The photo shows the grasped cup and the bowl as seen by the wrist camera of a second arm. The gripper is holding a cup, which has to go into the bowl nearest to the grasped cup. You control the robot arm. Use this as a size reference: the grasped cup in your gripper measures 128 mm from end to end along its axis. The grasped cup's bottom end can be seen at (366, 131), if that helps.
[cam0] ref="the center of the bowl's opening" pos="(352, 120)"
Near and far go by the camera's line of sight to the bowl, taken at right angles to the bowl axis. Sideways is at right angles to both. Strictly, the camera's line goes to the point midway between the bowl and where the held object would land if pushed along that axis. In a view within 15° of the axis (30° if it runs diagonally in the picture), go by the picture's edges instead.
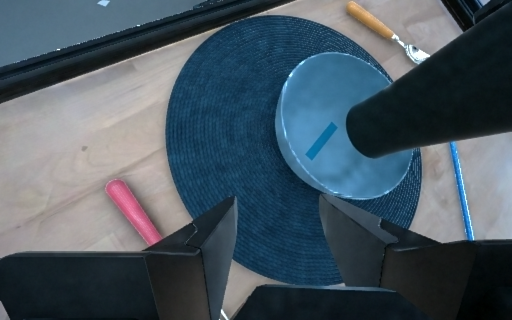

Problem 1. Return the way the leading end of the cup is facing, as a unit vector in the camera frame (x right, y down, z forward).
[-0.40, 0.23, 0.89]
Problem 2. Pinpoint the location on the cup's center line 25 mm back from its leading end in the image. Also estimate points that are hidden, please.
(387, 122)
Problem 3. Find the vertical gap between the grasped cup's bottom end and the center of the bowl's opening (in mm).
4.6 mm
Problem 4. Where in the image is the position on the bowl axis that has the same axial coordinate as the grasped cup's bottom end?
(355, 119)
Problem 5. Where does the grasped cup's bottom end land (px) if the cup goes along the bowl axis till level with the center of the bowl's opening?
(363, 132)
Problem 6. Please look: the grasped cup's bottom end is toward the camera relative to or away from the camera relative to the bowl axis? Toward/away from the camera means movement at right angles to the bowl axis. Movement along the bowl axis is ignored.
away
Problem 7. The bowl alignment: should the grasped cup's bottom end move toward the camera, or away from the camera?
toward
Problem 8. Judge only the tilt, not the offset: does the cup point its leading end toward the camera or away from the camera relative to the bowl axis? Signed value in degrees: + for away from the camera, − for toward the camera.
-7
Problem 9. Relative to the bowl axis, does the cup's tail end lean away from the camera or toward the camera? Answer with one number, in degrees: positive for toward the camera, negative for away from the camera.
-7
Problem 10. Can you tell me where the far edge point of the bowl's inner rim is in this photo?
(400, 97)
